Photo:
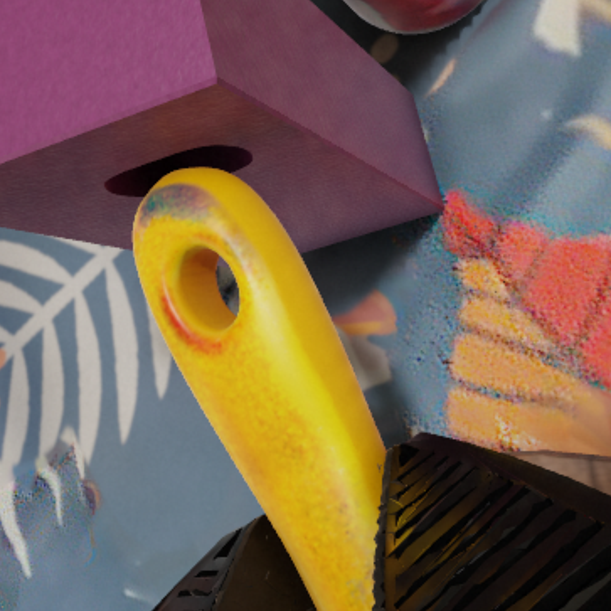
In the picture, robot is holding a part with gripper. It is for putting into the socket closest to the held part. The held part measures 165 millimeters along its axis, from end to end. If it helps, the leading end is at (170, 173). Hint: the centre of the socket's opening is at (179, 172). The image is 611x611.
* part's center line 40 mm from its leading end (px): (318, 468)
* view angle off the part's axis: 73.5°
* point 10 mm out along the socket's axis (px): (193, 242)
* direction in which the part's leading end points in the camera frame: [-0.46, -0.85, 0.26]
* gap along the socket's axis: 0.28 cm
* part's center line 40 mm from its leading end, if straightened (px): (235, 500)
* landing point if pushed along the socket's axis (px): (166, 152)

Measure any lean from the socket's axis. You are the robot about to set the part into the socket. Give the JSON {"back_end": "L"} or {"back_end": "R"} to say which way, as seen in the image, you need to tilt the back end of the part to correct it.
{"back_end": "L"}

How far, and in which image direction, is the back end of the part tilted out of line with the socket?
14.7° to the right

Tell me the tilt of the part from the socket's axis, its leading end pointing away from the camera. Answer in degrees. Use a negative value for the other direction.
0.7

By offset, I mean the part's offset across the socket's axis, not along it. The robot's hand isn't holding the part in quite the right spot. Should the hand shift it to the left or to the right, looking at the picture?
It should shift it to the right.

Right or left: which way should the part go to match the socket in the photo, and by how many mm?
Right, 1.2 mm

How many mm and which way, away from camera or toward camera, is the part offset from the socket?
10.1 mm toward the camera.
